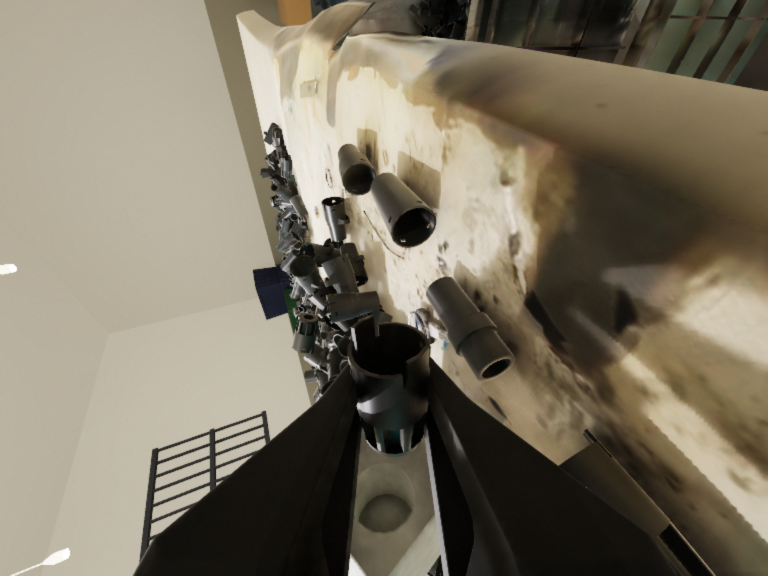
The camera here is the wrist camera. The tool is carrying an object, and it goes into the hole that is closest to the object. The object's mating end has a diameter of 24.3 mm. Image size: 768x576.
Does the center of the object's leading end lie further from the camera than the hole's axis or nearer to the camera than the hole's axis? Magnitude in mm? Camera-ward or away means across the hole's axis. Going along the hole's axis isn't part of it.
Further, 5.3 mm

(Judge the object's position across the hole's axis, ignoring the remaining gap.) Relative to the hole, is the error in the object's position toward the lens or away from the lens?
Away from the lens

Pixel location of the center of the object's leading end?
(394, 428)

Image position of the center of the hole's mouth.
(382, 494)

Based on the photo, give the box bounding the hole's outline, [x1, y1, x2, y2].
[350, 463, 414, 532]

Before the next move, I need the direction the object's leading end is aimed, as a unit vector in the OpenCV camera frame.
[0.06, 0.86, 0.51]

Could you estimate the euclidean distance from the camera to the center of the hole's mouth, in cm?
14.8 cm

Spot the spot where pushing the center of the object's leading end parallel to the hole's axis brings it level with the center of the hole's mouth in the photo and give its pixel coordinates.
(397, 479)

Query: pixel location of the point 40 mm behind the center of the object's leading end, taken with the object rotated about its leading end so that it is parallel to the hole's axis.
(387, 342)
